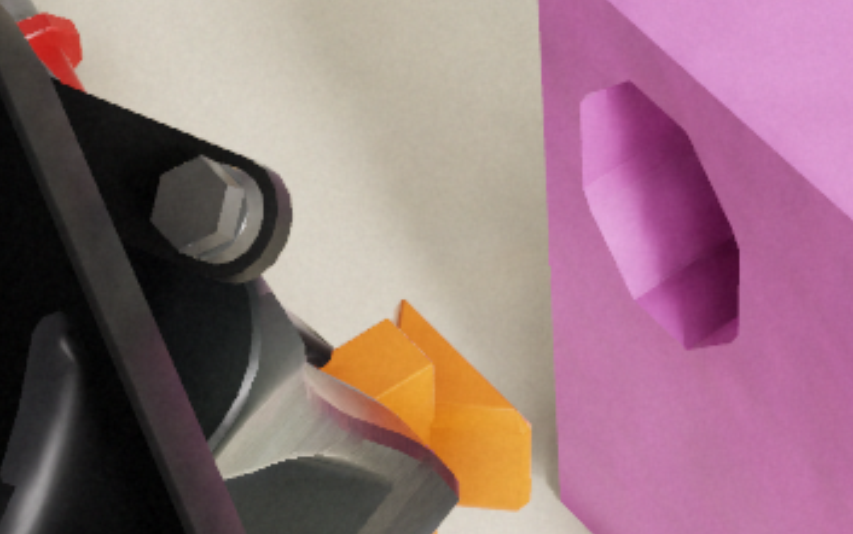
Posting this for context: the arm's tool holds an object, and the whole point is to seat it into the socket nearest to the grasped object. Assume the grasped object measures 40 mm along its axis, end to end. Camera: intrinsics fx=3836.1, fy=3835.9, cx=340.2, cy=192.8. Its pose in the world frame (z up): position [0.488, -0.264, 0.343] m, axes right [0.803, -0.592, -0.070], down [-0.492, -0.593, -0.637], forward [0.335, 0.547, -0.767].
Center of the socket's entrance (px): (658, 219)
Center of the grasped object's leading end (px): (469, 400)
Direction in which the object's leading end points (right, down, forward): [0.80, -0.47, 0.37]
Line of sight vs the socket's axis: 67 degrees
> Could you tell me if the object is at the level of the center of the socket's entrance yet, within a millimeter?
No
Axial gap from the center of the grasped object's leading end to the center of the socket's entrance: 22.8 mm
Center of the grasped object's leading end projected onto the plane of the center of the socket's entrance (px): (660, 276)
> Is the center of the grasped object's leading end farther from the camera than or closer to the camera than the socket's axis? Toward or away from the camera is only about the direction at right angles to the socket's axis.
Farther
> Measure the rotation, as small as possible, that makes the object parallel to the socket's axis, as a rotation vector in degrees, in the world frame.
[0, -2, -1]
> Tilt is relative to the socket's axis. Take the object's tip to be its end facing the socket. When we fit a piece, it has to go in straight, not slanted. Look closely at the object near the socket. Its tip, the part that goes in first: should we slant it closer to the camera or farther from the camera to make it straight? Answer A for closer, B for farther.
A
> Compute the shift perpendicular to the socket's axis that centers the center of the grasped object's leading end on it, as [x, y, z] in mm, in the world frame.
[0.0, 0.2, 8.5]
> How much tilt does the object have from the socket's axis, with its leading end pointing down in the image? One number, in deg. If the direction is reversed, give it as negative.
1
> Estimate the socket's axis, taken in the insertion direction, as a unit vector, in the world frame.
[1.00, 0.00, 0.00]
